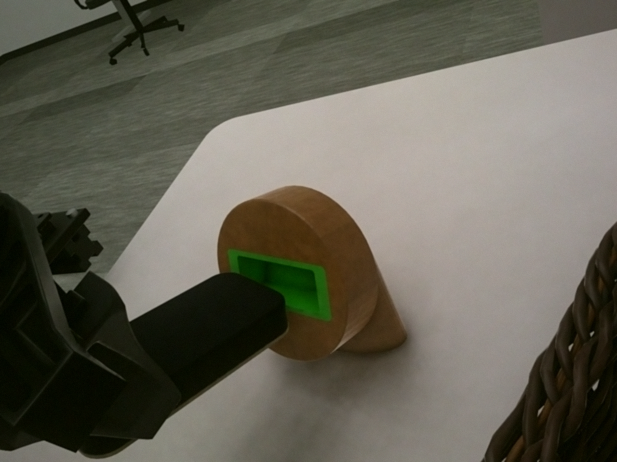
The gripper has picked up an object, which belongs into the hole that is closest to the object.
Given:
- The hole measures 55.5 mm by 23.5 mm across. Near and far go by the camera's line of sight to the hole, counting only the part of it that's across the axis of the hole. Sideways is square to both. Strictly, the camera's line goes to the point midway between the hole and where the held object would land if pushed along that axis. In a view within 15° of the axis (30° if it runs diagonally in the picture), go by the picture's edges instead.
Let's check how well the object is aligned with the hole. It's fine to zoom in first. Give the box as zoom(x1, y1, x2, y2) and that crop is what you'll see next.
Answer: zoom(140, 200, 380, 440)
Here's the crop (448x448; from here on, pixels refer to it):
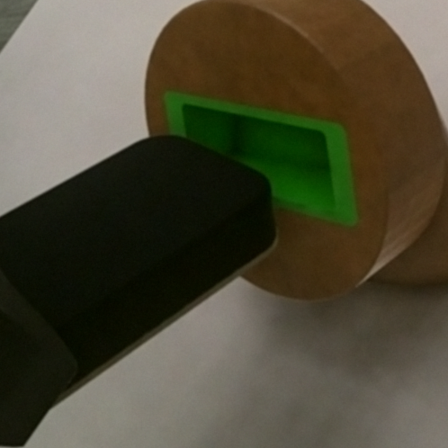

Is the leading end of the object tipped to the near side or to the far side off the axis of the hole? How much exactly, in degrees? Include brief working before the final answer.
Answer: If it were straight, the object would be seen about 52° from end-on
It's seen about 58° from end-on
Its rear end leans 58 - 52 = 6° to the far side, so its leading end points to the near side
Answer: near side, 6°

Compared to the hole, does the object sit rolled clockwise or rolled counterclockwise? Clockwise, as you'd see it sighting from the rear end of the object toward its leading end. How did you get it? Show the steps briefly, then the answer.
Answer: Across its leading end, its midline runs from (224, 150) to (231, 206)
Matched to the hole, that would run from (221, 149) to (234, 207)
So it's rolled about 8° clockwise
Answer: clockwise

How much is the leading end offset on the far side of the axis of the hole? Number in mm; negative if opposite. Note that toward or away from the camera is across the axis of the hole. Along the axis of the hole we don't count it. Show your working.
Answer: Leading end at (227, 179), hole at (254, 155)
Gap along the axis ≈ 8.6 mm
Pushed straight in, it lands at (248, 167)
Its miss has a component of 11.0 px to the far side
Scale that way ≈ 2.27 px/mm
Offset = 11.0 / 2.27 = 4.8 mm
Answer: 4.8

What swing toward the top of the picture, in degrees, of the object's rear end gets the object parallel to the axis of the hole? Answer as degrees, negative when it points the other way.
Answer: 1
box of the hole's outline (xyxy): [179, 102, 336, 212]
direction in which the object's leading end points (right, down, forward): [0.68, -0.38, 0.63]
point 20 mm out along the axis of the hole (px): (204, 183)
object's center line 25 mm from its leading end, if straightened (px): (162, 217)
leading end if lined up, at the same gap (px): (233, 166)
